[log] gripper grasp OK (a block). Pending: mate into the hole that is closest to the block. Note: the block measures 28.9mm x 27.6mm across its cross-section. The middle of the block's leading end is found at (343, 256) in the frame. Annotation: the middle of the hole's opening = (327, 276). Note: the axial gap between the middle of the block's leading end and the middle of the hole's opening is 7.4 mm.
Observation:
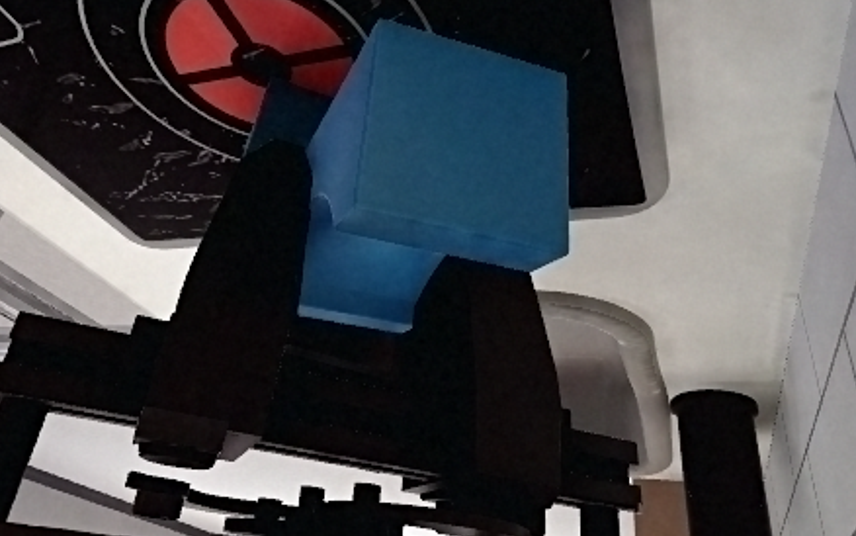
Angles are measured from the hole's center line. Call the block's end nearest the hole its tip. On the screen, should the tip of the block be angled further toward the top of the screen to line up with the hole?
No

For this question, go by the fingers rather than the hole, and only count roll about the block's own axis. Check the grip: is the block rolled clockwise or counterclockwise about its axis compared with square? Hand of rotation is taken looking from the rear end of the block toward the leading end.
counterclockwise

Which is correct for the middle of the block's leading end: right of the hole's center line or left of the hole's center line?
right

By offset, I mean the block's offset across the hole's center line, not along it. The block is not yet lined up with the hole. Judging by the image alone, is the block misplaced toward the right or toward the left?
Toward the right

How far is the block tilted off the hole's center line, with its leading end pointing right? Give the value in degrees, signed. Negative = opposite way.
1

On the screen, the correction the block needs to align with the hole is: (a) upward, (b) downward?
(b) downward

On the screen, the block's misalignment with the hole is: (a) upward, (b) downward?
(a) upward

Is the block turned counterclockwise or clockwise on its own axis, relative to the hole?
counterclockwise

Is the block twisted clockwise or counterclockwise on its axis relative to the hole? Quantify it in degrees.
counterclockwise, 5°

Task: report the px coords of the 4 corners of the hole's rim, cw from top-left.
(269, 189), (409, 233), (391, 371), (229, 328)

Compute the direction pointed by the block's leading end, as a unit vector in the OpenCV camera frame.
[-0.33, 0.38, 0.86]

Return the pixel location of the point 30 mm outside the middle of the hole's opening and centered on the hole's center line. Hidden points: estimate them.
(375, 214)

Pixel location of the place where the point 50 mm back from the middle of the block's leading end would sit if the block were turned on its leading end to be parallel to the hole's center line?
(444, 124)

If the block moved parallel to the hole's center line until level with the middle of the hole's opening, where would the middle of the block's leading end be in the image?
(333, 270)
